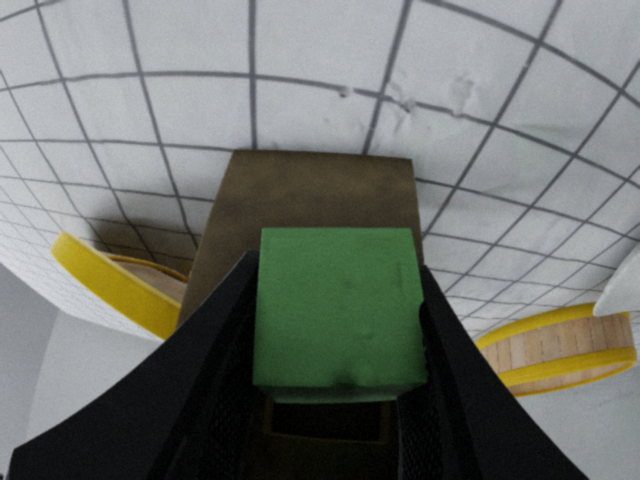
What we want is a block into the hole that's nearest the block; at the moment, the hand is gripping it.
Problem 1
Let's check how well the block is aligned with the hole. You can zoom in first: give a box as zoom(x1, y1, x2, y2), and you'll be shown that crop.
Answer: zoom(160, 150, 460, 450)
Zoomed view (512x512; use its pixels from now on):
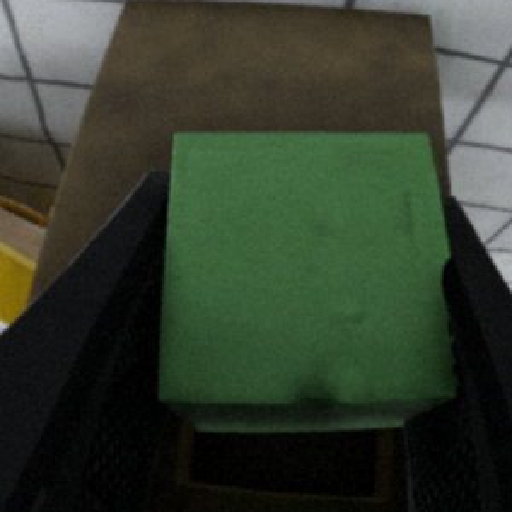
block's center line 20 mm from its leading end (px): (306, 290)
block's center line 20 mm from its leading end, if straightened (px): (304, 292)
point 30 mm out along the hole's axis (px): (296, 352)
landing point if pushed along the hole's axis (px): (299, 330)
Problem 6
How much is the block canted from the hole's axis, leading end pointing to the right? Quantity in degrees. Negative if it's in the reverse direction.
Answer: -1
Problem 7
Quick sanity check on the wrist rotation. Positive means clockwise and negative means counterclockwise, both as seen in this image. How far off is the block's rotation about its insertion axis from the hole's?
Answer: -6°
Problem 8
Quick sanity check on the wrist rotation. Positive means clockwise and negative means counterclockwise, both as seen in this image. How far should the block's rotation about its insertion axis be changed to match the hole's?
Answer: 6°
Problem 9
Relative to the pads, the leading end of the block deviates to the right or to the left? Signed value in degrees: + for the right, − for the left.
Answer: -1
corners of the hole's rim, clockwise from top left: (201, 280), (395, 295), (389, 501), (173, 484)
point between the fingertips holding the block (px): (306, 237)
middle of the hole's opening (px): (290, 390)
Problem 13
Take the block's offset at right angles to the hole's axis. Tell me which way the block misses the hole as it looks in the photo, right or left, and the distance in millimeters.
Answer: Right, 2 millimeters
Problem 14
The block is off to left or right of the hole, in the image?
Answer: Right
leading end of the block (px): (299, 329)
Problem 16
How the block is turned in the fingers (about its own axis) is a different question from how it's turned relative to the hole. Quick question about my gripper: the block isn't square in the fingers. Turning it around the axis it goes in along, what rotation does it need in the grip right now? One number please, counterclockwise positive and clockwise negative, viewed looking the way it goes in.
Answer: -6°
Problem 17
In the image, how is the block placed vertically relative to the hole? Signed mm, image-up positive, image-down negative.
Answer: +10 mm
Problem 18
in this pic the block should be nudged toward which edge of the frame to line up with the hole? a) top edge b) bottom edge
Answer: b
